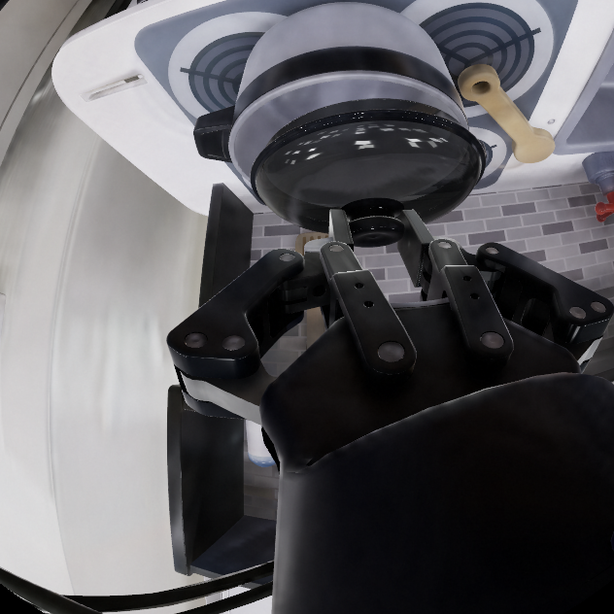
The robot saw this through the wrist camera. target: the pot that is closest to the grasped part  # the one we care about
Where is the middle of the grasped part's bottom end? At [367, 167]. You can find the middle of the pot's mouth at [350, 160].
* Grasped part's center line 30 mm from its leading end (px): [372, 221]
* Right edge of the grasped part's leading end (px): [468, 160]
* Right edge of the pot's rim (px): [461, 152]
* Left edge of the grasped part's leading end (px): [265, 175]
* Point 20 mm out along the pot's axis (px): [352, 195]
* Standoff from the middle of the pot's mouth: 0.0026 m
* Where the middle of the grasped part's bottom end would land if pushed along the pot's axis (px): [367, 163]
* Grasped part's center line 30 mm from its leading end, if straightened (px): [372, 221]

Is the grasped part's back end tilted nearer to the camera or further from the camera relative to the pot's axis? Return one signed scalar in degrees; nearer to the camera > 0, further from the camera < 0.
0

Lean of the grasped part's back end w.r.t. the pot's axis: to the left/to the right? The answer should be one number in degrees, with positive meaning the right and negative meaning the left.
0

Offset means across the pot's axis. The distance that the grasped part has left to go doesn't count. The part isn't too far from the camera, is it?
Yes, it is.

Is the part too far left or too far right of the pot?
right

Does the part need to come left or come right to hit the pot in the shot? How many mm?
Left, 8.8 mm
